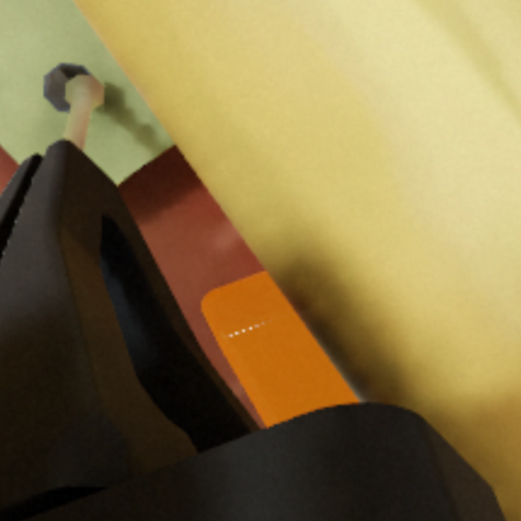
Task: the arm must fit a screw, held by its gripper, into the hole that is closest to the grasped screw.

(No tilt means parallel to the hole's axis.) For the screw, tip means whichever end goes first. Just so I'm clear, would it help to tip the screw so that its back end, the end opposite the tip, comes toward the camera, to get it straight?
Yes
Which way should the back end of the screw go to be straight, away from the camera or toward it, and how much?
Toward the camera, 5 degrees.
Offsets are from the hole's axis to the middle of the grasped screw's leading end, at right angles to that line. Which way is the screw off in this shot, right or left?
It's off to the right.
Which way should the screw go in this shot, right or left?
It should go left.
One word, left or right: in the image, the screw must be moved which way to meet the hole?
left
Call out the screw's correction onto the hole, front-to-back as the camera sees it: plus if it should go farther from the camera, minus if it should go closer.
+2.0 mm
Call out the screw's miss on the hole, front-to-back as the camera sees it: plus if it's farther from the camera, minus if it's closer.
-2.0 mm
